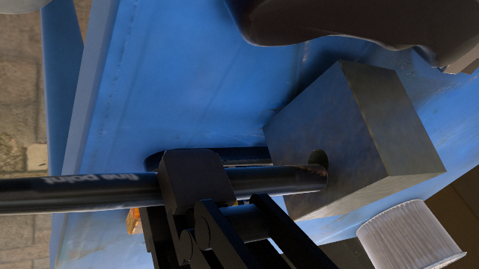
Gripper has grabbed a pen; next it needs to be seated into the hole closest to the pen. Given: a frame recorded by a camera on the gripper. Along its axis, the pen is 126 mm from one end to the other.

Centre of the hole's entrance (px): [317, 163]
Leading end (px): [319, 177]
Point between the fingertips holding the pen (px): [172, 165]
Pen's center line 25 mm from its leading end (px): [271, 180]
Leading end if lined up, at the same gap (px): [313, 163]
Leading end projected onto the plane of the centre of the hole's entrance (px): [324, 177]
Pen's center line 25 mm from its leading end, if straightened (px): [271, 180]
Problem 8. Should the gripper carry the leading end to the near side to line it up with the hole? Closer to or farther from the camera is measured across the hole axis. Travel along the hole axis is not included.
No
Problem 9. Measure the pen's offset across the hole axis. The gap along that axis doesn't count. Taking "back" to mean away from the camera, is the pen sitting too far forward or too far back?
too far forward
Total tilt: 1°
